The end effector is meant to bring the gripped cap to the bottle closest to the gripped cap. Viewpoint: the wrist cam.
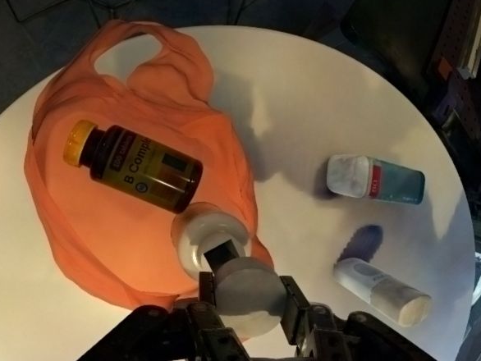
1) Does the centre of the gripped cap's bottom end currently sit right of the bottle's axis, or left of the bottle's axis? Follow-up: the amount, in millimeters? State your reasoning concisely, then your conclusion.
Leading end at (245, 289), bottle at (223, 259)
Gap along the axis ≈ 43.2 mm
Pushed straight on, it lands at (225, 265)
Its miss has a component of 1.9 px right
Scale that way ≈ 1.44 px/mm
Offset = 1.9 / 1.44 = 1.3 mm
So: Right, 1.3 mm
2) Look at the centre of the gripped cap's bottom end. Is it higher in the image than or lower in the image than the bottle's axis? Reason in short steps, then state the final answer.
Leading end at (245, 289), bottle at (223, 259)
Gap along the axis ≈ 43.2 mm
Pushed straight on, it lands at (225, 265)
Its miss has a component of 5.5 px down in the image
Scale that way ≈ 1.42 px/mm
Offset = 5.5 / 1.42 = 3.9 mm
So: Lower
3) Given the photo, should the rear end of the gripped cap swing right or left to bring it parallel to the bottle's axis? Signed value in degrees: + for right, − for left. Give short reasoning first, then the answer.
Leading end at (245, 289)
10 mm back along its center line: (247, 297)
If it were straight, that would be at (250, 296)
The difference has a component of 3.1 px left
At about 1.81 px/mm, that's 3.1 / 1.81 = 1.7 mm
Its rear end leans asin(1.7 / 10) = 10° that way, so its leading end points right
So: 10
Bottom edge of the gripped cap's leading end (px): (242, 319)
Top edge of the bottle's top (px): (224, 236)
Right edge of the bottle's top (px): (246, 258)
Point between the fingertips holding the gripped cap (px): (244, 289)
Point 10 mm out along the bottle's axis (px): (227, 264)
